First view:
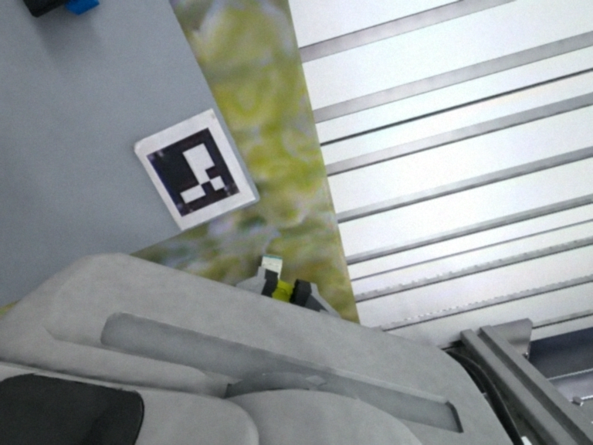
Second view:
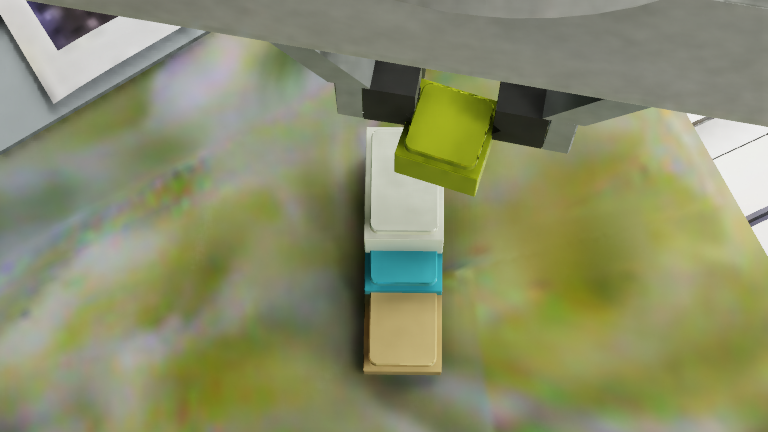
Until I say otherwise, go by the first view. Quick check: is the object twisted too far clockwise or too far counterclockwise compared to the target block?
clockwise
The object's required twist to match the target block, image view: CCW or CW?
CCW
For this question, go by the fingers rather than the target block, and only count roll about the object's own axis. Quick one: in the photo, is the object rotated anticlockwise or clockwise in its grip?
It's rotated clockwise in its grip.
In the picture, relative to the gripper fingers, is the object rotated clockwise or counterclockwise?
It's rotated clockwise.
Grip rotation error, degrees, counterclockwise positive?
-8°
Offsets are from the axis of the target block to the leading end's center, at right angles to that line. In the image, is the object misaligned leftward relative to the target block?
No
